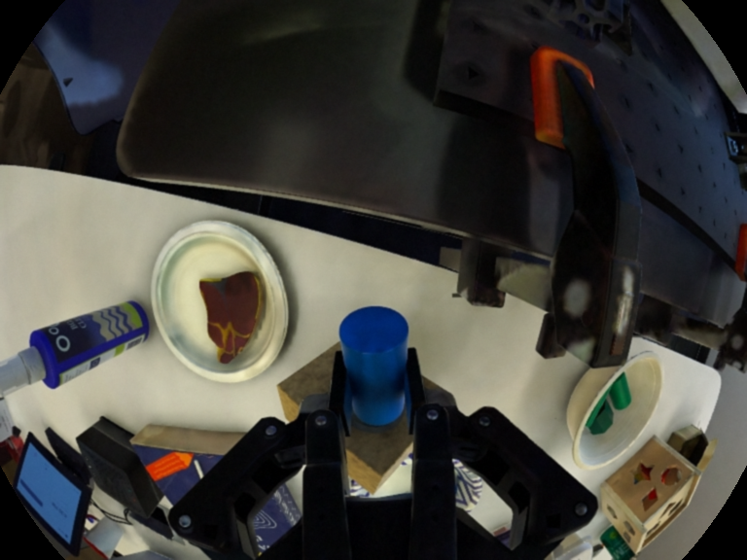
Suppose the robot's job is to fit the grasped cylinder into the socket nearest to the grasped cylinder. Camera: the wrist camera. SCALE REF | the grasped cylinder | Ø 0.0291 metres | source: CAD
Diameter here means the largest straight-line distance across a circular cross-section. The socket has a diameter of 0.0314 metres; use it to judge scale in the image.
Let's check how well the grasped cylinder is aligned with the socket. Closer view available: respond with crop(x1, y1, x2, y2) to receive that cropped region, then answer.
crop(290, 320, 470, 500)
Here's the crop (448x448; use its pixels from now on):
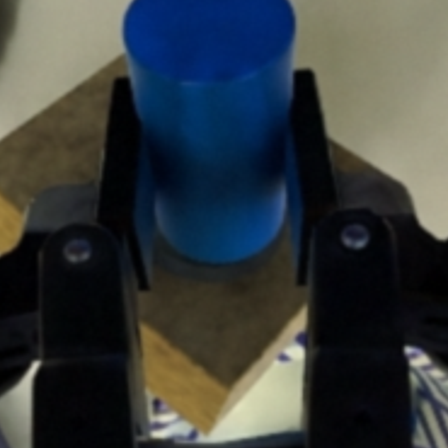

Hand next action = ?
Tilt the grasped cylinder's tail end 9 degrees right, pivoting on its leading end. Move the grasped cylinder 3 mm left and 5 mm away from the camera. Then push it straight in.

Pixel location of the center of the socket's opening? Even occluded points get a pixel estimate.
[207, 211]

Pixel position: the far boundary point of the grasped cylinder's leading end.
[231, 158]

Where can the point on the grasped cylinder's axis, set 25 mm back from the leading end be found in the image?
[215, 144]

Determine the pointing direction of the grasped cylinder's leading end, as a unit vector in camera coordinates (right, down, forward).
[0.05, 0.83, 0.56]

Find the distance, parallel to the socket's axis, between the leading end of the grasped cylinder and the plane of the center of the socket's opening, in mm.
10 mm

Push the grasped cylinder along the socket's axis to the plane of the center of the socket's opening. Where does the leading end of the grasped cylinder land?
[215, 230]

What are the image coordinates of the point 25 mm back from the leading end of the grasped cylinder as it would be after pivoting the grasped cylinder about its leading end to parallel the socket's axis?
[235, 145]

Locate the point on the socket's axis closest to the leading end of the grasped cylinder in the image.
[212, 188]
